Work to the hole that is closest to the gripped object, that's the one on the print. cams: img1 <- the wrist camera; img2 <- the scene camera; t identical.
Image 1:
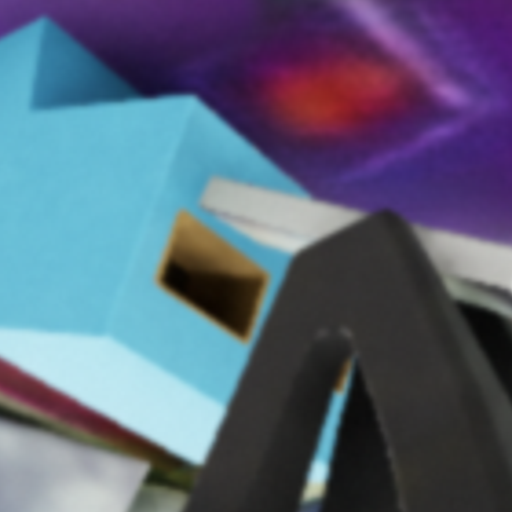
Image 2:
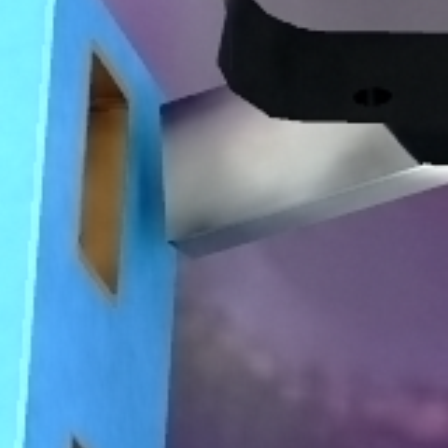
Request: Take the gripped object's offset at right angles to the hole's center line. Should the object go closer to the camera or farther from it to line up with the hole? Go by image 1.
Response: Closer
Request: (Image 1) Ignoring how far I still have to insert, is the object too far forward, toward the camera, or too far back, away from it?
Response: It's too far back.
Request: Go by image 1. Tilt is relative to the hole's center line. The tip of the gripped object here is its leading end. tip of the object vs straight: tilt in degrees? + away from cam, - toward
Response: +10°
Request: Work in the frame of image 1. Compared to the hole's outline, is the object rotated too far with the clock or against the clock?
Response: against
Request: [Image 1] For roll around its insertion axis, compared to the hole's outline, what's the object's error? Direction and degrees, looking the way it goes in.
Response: Counterclockwise 4°
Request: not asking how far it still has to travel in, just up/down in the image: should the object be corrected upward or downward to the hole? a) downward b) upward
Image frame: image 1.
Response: a
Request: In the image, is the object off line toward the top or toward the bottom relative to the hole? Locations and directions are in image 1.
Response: Toward the top
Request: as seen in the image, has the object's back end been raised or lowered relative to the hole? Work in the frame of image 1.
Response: it's been lowered.
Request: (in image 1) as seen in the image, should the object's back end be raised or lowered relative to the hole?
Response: it should be raised.
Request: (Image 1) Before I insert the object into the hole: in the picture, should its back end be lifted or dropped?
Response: Lifted
